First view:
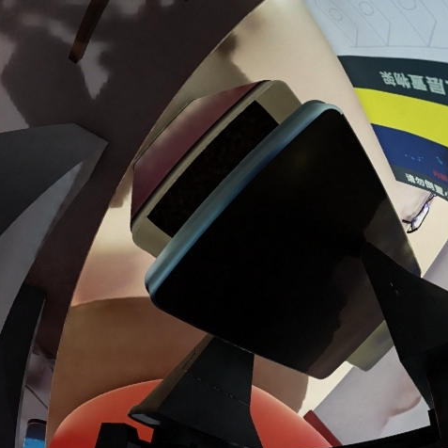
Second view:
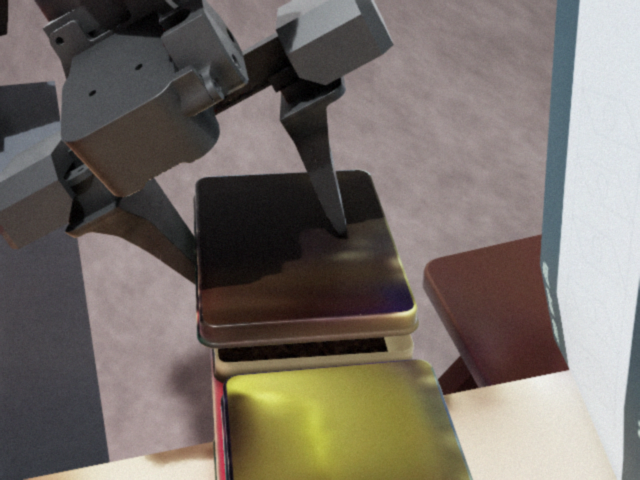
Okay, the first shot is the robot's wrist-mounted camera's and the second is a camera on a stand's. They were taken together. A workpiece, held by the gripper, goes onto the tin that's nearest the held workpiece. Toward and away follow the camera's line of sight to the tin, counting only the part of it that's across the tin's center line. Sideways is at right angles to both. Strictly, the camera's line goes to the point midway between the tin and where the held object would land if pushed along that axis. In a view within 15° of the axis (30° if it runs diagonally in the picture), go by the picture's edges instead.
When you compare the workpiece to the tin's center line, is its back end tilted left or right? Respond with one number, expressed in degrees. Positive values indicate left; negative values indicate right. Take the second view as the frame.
1

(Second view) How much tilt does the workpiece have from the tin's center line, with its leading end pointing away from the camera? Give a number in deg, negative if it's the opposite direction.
-1

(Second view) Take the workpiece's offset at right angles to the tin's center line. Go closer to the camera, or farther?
Farther.
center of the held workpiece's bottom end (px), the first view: [317, 273]
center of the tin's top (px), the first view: [289, 236]
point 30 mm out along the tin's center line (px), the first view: [324, 265]
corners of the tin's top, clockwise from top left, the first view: [280, 72], [387, 238], [295, 340], [124, 239]
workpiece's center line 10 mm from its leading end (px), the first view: [329, 284]
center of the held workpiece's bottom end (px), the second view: [295, 256]
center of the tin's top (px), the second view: [301, 275]
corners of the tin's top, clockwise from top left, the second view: [205, 213], [368, 205], [417, 351], [214, 365]
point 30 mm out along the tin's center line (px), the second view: [302, 225]
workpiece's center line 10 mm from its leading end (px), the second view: [295, 239]
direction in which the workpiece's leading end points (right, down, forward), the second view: [-0.02, 0.83, 0.56]
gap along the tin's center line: 19.7 mm
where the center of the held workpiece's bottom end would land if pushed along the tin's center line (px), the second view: [294, 290]
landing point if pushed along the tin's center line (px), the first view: [296, 254]
